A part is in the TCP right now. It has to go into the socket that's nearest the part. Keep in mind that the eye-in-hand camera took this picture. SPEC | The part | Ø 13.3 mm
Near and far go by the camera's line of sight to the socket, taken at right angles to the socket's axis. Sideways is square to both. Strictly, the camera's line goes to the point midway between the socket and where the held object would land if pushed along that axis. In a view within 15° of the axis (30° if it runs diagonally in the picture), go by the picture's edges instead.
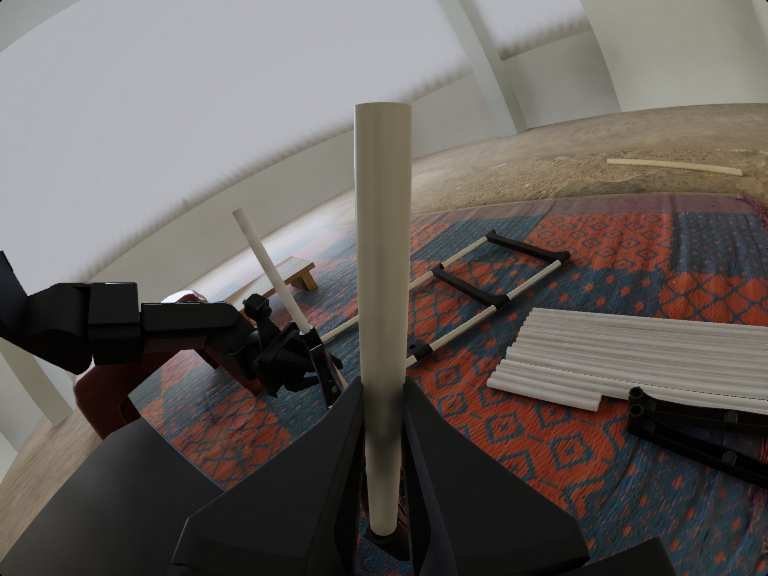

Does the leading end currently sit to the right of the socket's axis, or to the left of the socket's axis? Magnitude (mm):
2.0 mm right
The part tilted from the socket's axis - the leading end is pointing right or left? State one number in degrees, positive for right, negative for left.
-18
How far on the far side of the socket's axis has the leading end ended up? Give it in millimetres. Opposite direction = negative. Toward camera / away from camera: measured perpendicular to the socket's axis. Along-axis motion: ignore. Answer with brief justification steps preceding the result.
Leading end at (383, 524), socket at (382, 528)
Gap along the axis ≈ 6.4 mm
Pushed straight in, it lands at (388, 529)
Its miss has a component of 4.3 px to the near side
Scale that way ≈ 1.54 px/mm
Offset = 4.3 / 1.54 = 2.8 mm
Final answer: -2.8
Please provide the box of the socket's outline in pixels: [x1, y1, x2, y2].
[371, 518, 394, 539]
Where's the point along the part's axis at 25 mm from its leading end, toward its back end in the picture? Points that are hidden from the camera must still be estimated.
(383, 502)
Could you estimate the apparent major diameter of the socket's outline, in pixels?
25
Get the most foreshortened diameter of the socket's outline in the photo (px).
20
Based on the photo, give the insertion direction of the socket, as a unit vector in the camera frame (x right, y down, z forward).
[0.40, 0.83, 0.38]
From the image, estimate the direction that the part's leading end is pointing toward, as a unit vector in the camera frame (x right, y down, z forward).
[0.00, 0.92, 0.40]
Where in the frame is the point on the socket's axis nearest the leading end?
(377, 524)
